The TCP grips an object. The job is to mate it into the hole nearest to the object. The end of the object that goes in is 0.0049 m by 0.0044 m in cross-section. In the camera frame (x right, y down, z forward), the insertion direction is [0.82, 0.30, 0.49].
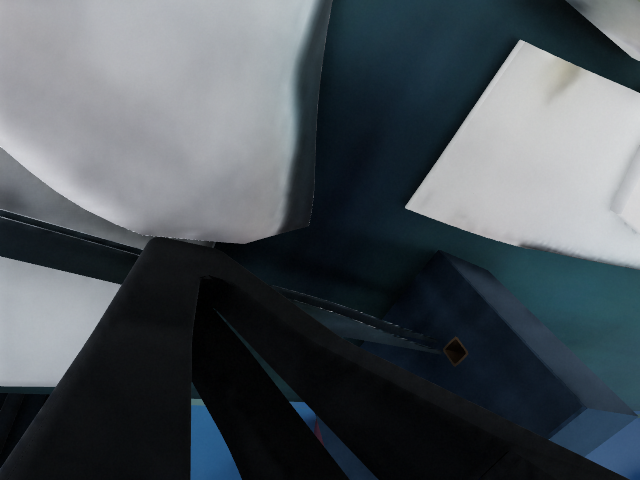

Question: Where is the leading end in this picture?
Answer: [438, 346]

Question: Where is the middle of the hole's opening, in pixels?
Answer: [455, 351]

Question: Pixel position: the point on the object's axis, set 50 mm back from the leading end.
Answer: [297, 309]

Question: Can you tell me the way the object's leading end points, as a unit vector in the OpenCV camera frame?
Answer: [0.82, 0.31, 0.48]

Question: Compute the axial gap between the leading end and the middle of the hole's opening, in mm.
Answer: 2.1 mm

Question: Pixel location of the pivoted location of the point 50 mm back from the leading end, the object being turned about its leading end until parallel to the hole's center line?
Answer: [297, 313]

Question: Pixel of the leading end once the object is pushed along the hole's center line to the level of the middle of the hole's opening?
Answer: [443, 347]

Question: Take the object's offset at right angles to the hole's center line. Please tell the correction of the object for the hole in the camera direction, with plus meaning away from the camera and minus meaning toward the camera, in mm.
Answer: -4.5 mm

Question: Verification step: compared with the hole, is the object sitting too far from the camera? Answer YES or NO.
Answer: YES

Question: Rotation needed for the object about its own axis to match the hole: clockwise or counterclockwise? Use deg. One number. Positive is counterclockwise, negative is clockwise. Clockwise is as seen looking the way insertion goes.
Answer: 14

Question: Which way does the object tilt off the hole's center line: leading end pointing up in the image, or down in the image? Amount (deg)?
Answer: down, 1°

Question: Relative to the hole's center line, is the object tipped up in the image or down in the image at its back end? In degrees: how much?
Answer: up, 1°

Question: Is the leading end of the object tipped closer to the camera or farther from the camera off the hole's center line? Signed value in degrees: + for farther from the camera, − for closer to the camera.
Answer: 0

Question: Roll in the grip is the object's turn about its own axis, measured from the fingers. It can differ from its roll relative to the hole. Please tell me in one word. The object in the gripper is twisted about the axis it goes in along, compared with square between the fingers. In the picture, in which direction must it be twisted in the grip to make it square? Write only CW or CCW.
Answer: CCW

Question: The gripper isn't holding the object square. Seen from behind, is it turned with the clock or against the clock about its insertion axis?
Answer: It's turned with the clock.

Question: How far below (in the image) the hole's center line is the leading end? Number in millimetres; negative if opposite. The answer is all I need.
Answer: -0.2

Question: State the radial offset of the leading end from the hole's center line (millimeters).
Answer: 4.5 mm
